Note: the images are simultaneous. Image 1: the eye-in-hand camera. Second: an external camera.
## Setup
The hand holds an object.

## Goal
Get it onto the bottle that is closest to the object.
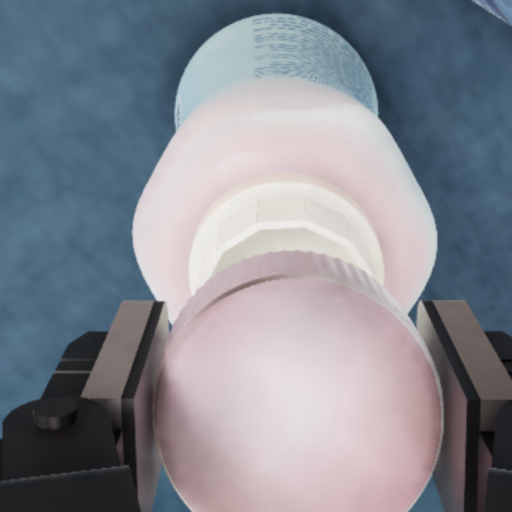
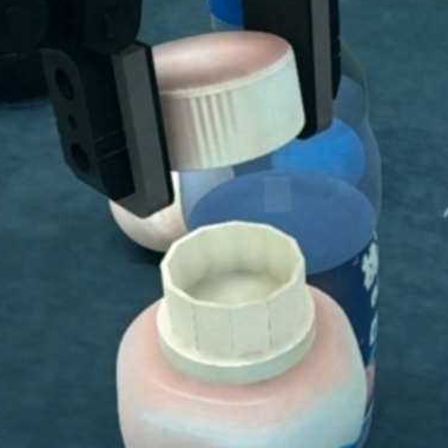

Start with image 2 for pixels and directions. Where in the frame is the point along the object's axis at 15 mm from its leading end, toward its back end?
(202, 70)
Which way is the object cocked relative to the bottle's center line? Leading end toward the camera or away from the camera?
toward
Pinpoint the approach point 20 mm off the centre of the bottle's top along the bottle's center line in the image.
(227, 192)
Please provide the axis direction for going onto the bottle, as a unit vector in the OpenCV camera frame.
[0.00, 0.82, 0.57]
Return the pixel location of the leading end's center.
(215, 134)
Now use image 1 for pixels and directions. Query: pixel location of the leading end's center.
(292, 380)
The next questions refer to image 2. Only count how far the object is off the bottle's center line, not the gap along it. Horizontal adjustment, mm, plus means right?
1.5 mm
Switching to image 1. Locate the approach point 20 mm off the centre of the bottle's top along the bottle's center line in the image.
(289, 355)
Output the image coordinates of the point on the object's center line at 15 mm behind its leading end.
(296, 412)
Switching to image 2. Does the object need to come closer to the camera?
Yes.
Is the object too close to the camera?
No.
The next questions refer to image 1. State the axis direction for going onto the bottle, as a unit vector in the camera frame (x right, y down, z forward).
[0.06, -0.24, 0.97]
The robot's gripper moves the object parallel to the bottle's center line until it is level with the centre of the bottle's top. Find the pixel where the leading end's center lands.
(288, 291)
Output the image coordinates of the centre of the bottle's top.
(287, 306)
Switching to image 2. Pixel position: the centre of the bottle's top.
(232, 262)
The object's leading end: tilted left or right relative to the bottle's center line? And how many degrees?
right, 6°
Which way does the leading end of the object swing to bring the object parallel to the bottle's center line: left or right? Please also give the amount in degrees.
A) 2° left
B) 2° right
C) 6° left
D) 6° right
C
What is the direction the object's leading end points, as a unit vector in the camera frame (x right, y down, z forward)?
[0.13, 0.89, 0.44]
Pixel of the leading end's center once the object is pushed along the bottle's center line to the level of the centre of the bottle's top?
(226, 256)
